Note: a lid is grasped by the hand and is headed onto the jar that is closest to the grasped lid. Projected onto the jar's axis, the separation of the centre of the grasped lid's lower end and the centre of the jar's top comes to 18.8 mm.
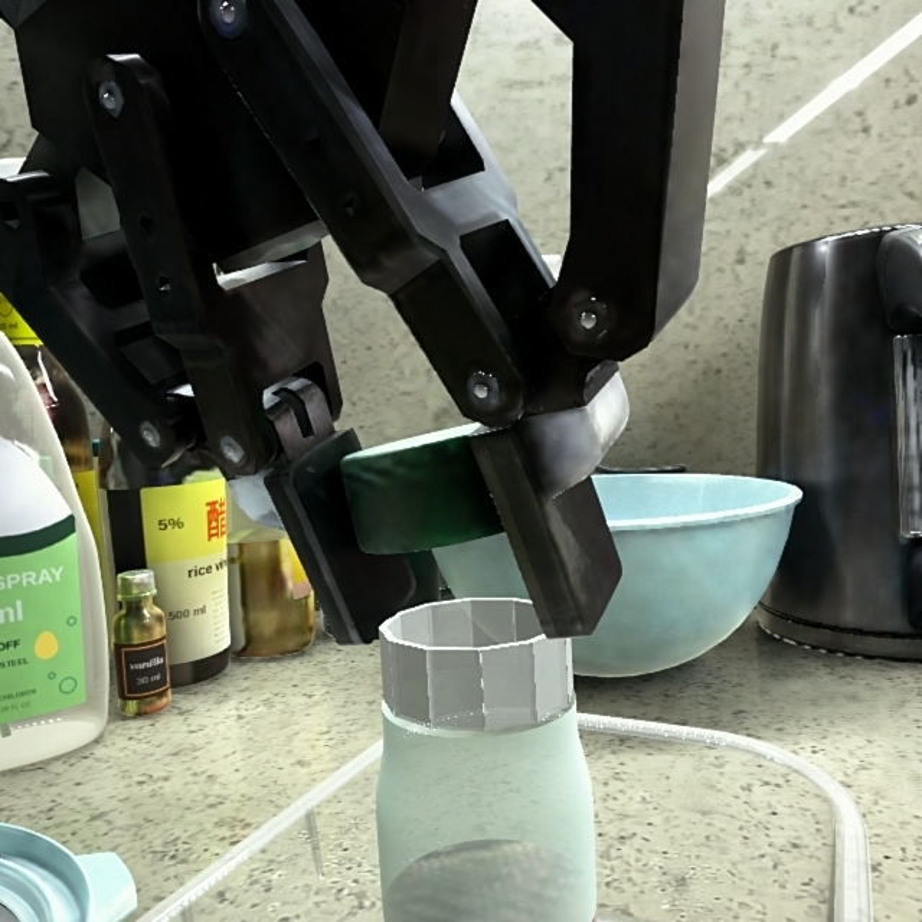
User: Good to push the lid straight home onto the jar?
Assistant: Not yet. Tilt the lid's top 10° to the right, pivoting on its leading end. Then push it straight on.
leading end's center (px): [467, 523]
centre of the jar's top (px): [474, 621]
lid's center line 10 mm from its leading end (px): [455, 471]
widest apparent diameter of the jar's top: 189 px
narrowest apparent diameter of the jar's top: 52 px
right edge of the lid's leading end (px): [576, 497]
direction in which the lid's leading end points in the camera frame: [0.23, 0.97, 0.08]
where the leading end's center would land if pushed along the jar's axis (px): [472, 621]
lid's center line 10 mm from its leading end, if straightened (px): [464, 470]
